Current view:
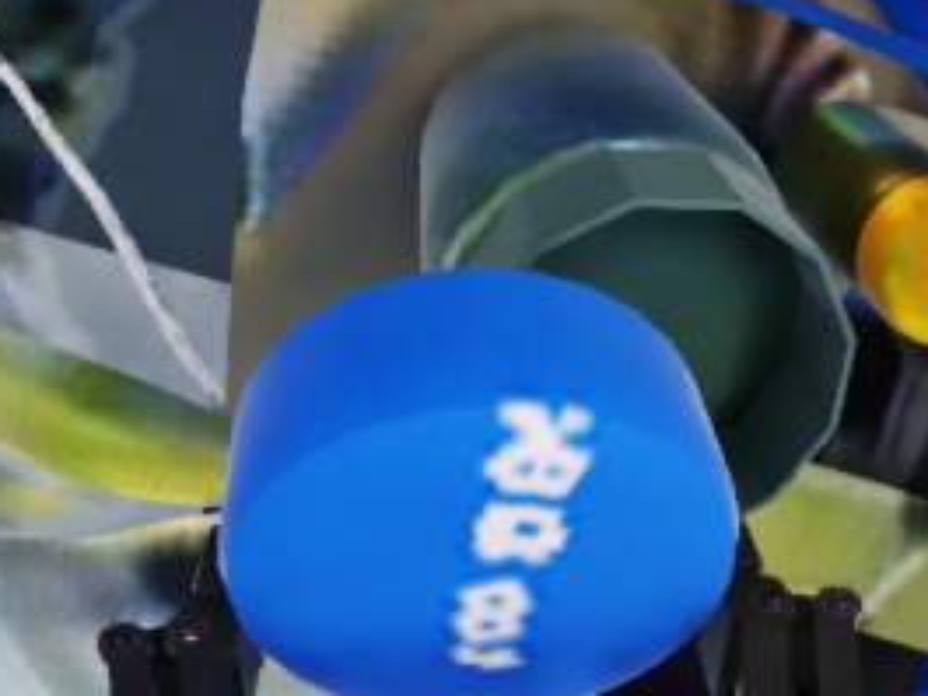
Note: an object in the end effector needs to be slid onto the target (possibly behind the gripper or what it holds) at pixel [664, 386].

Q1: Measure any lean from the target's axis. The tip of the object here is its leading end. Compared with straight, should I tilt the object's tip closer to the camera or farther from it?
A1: Farther from the camera.
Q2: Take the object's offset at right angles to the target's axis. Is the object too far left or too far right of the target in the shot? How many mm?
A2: Left, 33.1 mm
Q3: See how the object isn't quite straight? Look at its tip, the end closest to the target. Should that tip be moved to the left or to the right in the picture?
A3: Left
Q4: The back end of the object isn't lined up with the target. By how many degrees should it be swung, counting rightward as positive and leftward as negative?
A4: +2.0°
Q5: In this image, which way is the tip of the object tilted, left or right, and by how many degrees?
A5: Right, 2.0 degrees
